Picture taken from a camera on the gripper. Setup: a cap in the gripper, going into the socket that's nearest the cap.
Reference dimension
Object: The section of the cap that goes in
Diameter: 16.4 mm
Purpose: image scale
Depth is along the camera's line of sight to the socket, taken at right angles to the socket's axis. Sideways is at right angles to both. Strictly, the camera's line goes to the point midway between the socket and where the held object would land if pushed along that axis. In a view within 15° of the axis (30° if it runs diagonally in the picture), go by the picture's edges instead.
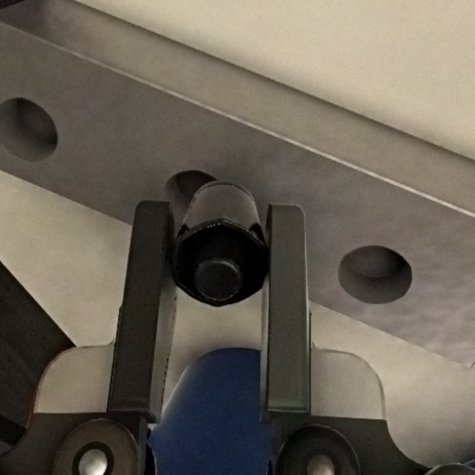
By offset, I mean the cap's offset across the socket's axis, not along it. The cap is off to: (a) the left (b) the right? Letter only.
b
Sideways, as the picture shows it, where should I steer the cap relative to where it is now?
Further left
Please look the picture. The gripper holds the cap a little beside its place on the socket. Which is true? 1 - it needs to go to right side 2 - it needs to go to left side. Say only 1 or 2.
2
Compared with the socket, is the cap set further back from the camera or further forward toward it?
Further forward
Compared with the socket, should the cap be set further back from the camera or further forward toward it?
Further back
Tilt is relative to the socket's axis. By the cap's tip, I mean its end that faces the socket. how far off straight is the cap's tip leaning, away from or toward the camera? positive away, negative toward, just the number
+10°
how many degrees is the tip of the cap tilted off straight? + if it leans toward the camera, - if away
-10°
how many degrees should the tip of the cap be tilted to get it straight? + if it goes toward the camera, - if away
+10°
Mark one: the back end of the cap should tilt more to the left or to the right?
left
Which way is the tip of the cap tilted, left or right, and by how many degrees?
Left, 9 degrees
